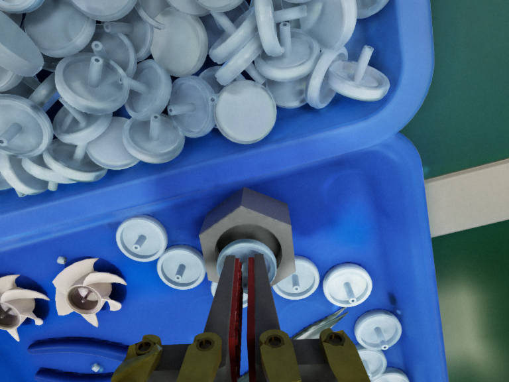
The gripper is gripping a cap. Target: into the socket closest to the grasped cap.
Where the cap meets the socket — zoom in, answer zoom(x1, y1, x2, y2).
zoom(200, 190, 320, 310)
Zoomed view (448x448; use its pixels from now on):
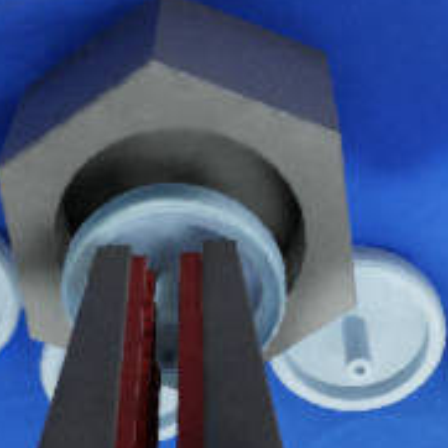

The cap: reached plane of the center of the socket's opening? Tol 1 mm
No

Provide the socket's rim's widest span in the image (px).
253

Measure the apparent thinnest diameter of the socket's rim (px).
219

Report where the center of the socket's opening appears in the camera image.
(179, 241)

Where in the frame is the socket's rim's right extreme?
(305, 251)

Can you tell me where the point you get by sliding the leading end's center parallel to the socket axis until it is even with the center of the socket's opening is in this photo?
(176, 257)

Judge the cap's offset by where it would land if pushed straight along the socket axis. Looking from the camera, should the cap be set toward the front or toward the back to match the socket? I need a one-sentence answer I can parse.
It should be set toward the front.

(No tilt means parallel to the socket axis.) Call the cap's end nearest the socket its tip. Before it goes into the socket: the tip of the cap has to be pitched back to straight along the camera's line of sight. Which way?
Away from the lens

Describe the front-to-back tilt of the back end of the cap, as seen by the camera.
Leaning away from the camera

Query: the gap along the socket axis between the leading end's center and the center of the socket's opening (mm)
3.9

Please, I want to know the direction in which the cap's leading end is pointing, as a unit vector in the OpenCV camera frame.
[0.03, -0.40, 0.92]

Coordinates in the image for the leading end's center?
(175, 272)

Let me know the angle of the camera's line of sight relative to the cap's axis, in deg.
35.5

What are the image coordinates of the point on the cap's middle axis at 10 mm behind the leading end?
(171, 314)

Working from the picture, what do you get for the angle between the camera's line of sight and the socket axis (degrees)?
31.2

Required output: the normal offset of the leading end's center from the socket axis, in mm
2.9
